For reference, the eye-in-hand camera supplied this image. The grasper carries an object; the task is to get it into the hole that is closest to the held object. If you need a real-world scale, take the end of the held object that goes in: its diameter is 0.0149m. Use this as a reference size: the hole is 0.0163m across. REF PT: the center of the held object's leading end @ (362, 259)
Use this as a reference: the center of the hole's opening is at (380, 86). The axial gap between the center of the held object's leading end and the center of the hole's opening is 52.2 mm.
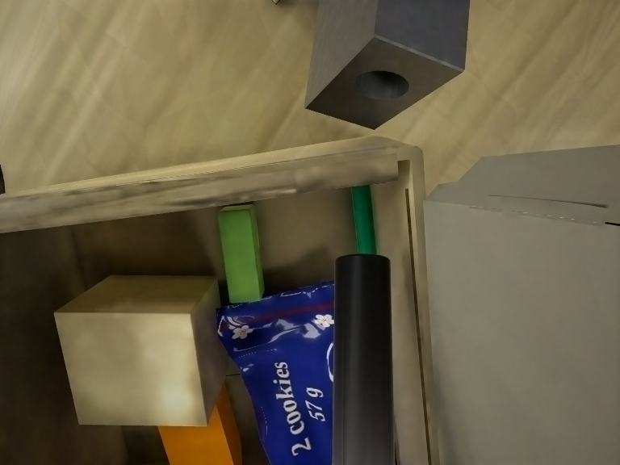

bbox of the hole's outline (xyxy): [353, 70, 409, 99]
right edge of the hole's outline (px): (409, 88)
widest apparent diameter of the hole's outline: 56 px
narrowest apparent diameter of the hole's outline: 29 px
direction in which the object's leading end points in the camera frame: [0.03, -0.96, 0.26]
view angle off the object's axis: 78°
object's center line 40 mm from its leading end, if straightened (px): (344, 414)
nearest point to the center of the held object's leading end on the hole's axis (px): (361, 259)
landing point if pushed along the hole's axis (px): (382, 82)

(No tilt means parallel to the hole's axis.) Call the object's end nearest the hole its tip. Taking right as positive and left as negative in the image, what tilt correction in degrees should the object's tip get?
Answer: 7°

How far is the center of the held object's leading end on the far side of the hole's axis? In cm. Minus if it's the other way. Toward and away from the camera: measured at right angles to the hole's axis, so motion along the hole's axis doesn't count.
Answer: -0.20

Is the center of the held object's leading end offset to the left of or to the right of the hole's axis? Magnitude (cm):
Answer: right, 0.02 cm

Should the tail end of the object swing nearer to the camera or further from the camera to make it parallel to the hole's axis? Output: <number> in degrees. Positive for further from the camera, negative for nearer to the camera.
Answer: 4

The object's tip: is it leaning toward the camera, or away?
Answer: away
